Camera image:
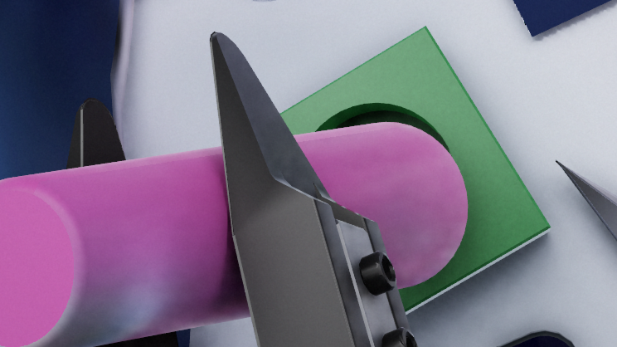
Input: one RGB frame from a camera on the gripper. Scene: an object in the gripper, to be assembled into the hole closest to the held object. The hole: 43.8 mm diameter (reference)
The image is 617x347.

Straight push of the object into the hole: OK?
No. Tilt the object's tail end 9 deg right and 7 deg up in the image, pivoting on its leading end. Shift the object 6.7 mm left and 7.0 mm up in the image. Then guide it straight in.
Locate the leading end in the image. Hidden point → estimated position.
[387, 204]
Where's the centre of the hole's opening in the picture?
[374, 183]
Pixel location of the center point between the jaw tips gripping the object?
[156, 68]
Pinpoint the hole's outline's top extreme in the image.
[373, 102]
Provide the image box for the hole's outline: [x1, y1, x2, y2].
[295, 103, 456, 268]
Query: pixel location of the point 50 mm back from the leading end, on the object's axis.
[303, 219]
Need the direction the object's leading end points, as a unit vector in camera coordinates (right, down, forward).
[0.36, 0.11, 0.93]
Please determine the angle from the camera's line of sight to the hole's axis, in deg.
11 deg
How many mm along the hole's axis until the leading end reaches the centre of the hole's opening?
Hard to tell from nearly end-on: about 3 to 28 mm. A side view would settle it.
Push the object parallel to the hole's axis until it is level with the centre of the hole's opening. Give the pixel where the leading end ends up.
[399, 210]
